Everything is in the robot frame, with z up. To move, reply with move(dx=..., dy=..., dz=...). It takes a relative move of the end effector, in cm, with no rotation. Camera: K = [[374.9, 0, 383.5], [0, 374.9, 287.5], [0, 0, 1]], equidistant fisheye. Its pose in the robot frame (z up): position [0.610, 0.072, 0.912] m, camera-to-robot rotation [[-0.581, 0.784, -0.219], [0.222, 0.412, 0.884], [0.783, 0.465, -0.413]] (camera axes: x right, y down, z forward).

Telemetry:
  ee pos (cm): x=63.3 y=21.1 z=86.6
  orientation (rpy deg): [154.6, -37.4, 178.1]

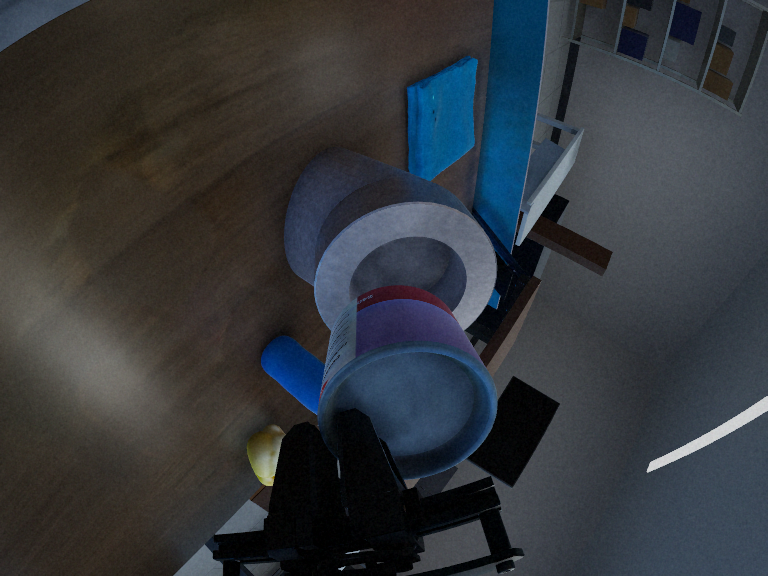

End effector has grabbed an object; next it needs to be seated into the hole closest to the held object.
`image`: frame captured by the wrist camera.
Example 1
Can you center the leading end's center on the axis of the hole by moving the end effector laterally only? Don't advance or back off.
move(dx=-1.2, dy=-0.2, dz=0.8)

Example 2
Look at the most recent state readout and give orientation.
[154.6, -37.4, 178.1]
